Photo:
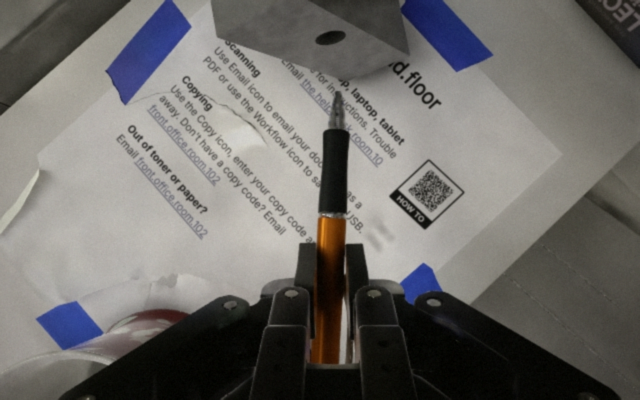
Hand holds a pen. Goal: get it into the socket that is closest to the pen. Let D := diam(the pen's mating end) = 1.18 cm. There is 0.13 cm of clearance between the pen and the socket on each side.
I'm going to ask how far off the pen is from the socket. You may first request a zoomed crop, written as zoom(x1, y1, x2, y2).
zoom(210, 0, 450, 240)
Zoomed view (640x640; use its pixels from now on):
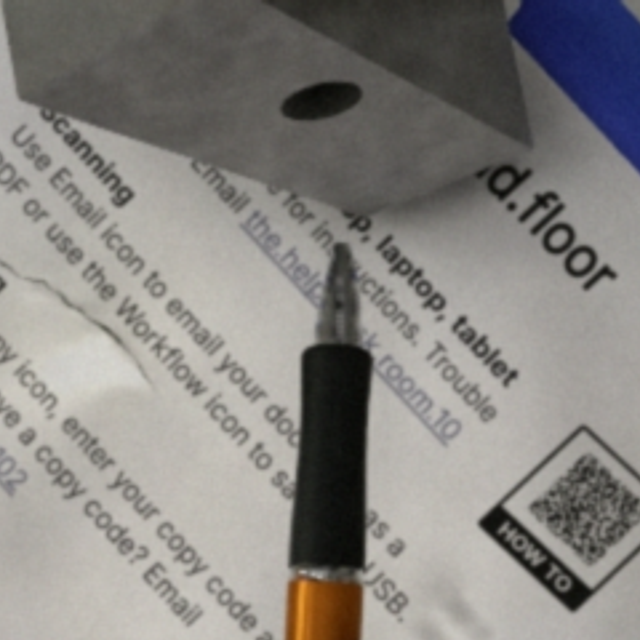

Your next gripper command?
Tilt the pen's back end 13 degrees right and 4 degrees away from the camera, pivoting on its leading end. Move the pen 1.1 mm right and 8.6 mm away from the camera. Then slide it straight in.

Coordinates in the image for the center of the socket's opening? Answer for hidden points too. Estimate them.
[321, 101]

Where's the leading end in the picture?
[342, 244]

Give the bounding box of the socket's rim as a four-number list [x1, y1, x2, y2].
[280, 81, 362, 120]

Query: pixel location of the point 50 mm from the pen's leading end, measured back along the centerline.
[327, 549]

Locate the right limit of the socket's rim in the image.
[362, 92]

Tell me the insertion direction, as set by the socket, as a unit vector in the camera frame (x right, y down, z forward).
[-0.19, -0.98, 0.08]

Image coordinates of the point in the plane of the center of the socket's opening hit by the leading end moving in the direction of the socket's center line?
[310, 81]

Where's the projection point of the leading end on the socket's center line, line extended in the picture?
[352, 258]
